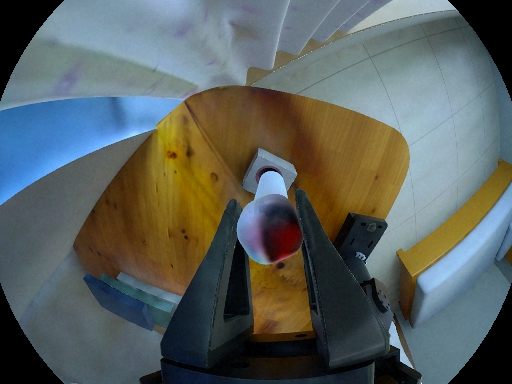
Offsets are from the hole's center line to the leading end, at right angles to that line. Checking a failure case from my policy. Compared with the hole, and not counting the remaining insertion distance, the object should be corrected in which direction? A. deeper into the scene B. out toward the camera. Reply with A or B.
A

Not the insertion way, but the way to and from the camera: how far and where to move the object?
5.0 mm farther from the camera

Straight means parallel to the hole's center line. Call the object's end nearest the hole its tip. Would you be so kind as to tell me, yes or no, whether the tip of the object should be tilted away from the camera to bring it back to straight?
No

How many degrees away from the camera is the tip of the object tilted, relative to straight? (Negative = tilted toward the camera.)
10°

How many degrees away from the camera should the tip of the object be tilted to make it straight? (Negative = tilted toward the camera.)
-10°

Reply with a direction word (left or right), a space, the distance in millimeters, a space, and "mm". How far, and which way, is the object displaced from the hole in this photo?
right 2.4 mm

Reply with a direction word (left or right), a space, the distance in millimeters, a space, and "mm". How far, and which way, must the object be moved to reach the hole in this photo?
left 2.4 mm
